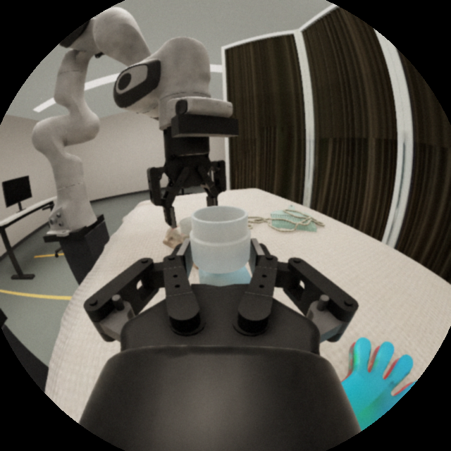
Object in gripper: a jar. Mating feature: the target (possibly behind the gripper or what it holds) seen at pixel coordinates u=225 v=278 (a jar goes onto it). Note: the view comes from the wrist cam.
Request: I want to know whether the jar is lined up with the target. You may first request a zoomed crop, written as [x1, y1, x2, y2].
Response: [140, 180, 310, 350]
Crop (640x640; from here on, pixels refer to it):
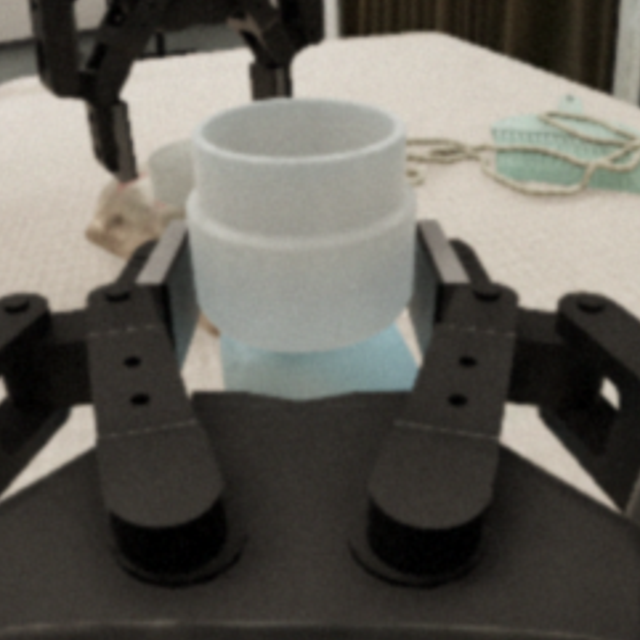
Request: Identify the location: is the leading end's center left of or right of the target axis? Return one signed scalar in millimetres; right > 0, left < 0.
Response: -3
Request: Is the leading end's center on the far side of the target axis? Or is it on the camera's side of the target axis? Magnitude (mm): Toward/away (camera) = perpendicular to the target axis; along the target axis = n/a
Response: 3 mm to the camera's side
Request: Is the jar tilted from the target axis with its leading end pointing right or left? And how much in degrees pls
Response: 1 degree left
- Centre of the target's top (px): (320, 371)
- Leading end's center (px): (304, 290)
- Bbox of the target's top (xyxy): [219, 307, 443, 450]
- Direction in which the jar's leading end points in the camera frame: [0.02, 0.93, 0.36]
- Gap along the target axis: 28 mm
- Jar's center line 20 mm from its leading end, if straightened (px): (299, 214)
